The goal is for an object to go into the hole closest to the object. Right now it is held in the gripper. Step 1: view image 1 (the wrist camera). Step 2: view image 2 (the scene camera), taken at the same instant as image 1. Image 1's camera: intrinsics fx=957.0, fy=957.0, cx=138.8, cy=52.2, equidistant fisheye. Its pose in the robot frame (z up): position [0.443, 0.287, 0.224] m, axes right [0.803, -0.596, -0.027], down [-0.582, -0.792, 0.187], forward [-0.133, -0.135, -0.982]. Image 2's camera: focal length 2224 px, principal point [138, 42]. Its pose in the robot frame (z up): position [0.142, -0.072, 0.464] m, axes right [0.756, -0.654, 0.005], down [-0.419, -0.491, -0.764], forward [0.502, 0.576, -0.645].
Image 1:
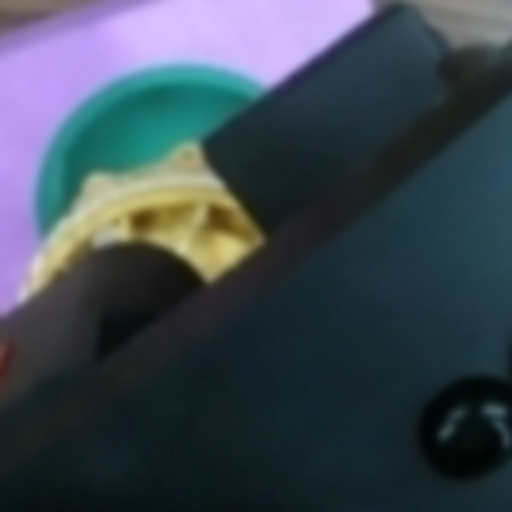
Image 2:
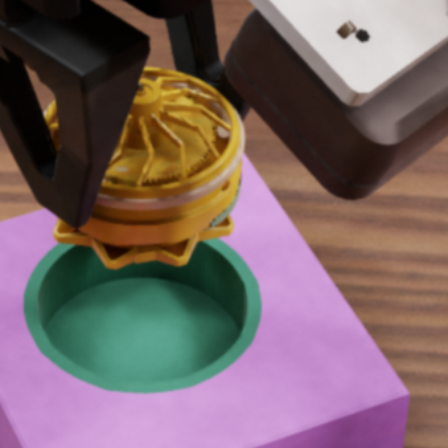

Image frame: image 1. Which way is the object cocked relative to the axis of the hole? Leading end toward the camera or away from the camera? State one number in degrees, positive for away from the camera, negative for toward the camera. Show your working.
If it were straight, the object would be seen about 25° from end-on
It's seen about 22° from end-on
Its rear end leans 25 - 22 = 3° toward the camera, so its leading end points away from the camera
Answer: 3

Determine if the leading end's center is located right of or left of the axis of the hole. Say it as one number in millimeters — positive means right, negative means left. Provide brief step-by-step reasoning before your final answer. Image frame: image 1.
Leading end at [184, 285], hole at [184, 211]
Gap along the axis ≈ 36.1 mm
Pushed straight in, it lands at [181, 212]
Its miss has a component of 3.4 px left
Scale that way ≈ 4.82 px/mm
Offset = 3.4 / 4.82 = 0.7 mm
Answer: -0.7

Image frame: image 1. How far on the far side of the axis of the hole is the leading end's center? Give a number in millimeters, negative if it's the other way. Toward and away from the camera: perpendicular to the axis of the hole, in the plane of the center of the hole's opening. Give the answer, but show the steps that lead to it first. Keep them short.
Image 1: leading end at [184, 285], hole at [184, 211]
Image 2: leading end at [141, 204], hole at [142, 302]
Let g be the gap along the axis, d the offset away from image 1's camera, and s the offset to the right in image 1
s ≈ -0.7 mm
In image 1 it looks 12.8 mm out along the axis: 0.35 g + 0.94 d = 12.8
In image 2 it looks 24.4 mm out along the axis: 0.68 g - 0.72 d + 0.1 s = 24.4
Solving: g = 36.2 mm, d = 0.2 mm
Answer: 0.2

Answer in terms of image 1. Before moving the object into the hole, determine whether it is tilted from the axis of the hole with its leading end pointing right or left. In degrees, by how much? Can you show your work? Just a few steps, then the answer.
Leading end at [184, 285]
10 mm back along its center line: [184, 307]
If it were straight, that would be at [185, 310]
The difference has a component of 0.1 px left
At about 6.18 px/mm, that's 0.1 / 6.18 = 0.0 mm
Its rear end leans asin(0.0 / 10) = 0° that way
Answer: 0°
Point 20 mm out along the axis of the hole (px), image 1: [186, 247]
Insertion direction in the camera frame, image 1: [0.03, -0.19, 0.98]
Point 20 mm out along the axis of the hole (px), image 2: [143, 248]
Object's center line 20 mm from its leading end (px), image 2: [140, 142]
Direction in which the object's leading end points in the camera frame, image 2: [0.00, 0.80, 0.60]
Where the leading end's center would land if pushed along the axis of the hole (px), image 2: [140, 303]
